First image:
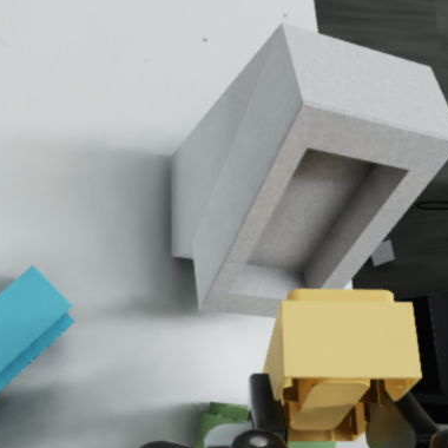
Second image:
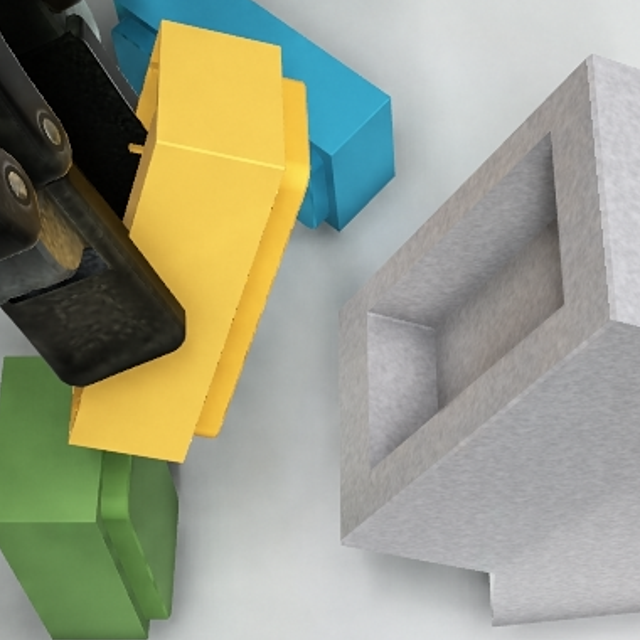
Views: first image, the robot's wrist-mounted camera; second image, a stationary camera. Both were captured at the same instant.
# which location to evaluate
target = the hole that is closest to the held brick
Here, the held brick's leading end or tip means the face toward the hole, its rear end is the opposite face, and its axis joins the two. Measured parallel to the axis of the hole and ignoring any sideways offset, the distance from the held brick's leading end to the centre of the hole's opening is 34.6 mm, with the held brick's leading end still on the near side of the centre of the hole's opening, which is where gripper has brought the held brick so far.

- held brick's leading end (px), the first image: (320, 336)
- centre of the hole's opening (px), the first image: (308, 238)
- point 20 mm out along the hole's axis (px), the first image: (320, 289)
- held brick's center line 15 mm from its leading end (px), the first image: (324, 385)
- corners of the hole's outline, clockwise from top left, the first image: (307, 147), (409, 170), (310, 302), (228, 293)
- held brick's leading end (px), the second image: (259, 265)
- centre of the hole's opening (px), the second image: (455, 308)
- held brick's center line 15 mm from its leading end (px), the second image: (168, 247)
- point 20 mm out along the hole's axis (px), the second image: (349, 282)
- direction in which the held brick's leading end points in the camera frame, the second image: [0.95, 0.18, 0.27]
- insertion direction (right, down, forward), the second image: [0.87, 0.22, 0.43]
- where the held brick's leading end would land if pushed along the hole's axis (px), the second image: (445, 311)
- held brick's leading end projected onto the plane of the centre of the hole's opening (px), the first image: (300, 245)

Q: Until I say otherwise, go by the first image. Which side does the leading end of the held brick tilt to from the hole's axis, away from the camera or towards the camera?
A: towards

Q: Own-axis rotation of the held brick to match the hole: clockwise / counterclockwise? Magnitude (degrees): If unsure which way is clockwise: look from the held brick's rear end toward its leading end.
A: 17.5° clockwise

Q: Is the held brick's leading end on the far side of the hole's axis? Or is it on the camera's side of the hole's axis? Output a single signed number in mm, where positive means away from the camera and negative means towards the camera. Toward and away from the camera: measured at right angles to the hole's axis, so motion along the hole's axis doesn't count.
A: 2

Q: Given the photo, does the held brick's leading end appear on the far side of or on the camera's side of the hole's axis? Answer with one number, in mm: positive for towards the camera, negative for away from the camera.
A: -2

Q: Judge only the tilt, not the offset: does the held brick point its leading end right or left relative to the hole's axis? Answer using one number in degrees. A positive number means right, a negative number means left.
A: 8.2

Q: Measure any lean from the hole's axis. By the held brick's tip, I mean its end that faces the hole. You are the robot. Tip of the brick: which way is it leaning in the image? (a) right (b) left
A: a
